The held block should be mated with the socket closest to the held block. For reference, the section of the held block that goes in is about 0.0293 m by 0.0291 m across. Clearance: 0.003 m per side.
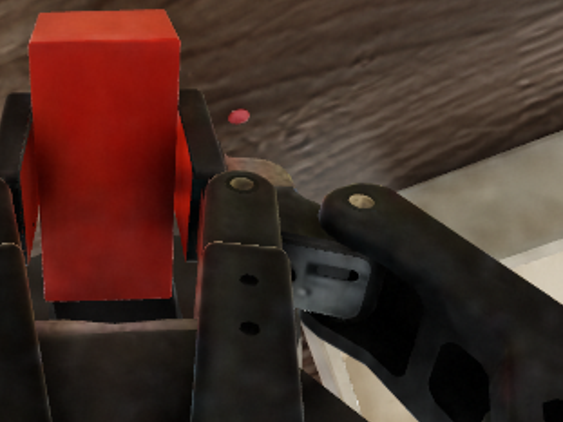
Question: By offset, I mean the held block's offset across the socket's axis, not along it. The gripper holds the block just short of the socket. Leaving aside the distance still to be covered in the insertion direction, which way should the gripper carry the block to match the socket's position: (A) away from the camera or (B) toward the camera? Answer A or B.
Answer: A
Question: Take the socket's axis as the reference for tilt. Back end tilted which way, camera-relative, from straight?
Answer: Toward the camera.
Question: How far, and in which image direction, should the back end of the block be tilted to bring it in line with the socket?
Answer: 6.7° to the left
